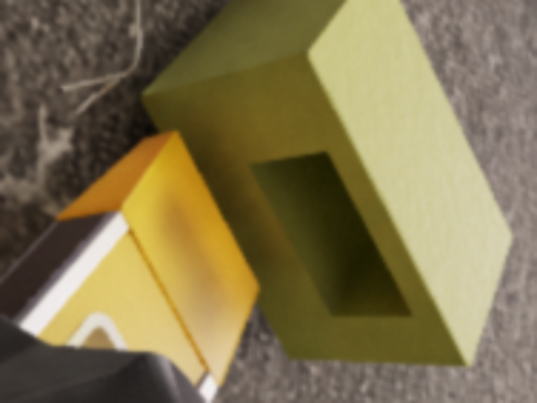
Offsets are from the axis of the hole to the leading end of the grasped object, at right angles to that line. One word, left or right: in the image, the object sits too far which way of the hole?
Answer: left

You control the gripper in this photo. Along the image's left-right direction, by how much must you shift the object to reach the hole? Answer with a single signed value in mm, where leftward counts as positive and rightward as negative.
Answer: -23.7 mm

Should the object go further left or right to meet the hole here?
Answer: right

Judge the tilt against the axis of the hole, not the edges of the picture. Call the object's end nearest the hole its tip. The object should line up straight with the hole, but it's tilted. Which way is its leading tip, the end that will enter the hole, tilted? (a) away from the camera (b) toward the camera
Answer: a

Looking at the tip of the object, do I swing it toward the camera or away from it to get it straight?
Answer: Toward

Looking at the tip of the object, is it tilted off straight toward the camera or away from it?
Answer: Away
